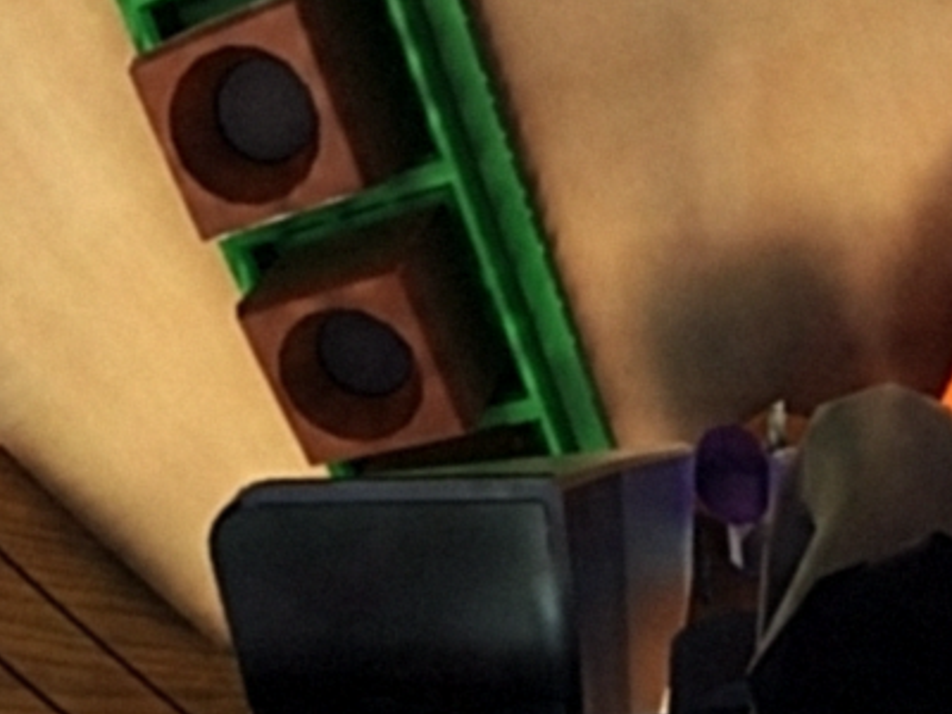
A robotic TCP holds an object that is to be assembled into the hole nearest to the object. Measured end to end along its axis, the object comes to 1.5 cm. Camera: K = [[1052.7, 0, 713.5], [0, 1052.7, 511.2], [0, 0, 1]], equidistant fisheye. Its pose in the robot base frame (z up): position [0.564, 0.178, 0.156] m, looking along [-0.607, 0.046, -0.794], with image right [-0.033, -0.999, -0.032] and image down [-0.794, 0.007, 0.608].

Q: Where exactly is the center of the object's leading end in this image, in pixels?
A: (747, 512)
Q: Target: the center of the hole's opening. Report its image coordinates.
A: (781, 528)
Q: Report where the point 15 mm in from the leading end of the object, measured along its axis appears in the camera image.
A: (719, 438)
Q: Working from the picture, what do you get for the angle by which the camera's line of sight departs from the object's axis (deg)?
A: 47°
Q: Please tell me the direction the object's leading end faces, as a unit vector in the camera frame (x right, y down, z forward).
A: [0.28, 0.69, 0.67]
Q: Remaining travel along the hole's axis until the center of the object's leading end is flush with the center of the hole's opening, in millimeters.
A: 2.7 mm
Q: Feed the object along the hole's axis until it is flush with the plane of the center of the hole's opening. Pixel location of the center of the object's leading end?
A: (751, 520)
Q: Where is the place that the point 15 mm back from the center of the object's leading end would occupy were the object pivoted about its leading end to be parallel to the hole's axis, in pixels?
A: (724, 459)
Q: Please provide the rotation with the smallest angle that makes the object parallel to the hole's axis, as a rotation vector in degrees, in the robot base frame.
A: [4, -15, -2]
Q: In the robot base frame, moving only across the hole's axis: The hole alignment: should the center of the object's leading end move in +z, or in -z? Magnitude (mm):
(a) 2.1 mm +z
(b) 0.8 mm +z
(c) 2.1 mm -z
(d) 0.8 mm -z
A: a
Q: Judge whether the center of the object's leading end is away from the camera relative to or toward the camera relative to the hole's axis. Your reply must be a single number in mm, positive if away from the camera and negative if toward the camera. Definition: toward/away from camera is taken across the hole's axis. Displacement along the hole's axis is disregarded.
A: 3.3
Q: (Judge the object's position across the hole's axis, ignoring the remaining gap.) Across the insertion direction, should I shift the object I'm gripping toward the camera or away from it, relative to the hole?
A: I should shift it toward the camera.
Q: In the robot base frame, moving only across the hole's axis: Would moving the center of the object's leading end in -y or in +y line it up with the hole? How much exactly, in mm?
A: -y, 4.4 mm
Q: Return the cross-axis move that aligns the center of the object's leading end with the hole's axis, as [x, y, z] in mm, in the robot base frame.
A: [0.0, -4.4, 2.1]
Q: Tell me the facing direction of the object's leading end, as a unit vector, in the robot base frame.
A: [-0.96, -0.25, -0.13]
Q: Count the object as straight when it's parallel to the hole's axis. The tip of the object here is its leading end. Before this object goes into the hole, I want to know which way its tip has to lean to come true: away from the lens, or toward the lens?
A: Away from the lens
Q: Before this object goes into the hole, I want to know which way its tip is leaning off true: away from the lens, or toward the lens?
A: Toward the lens
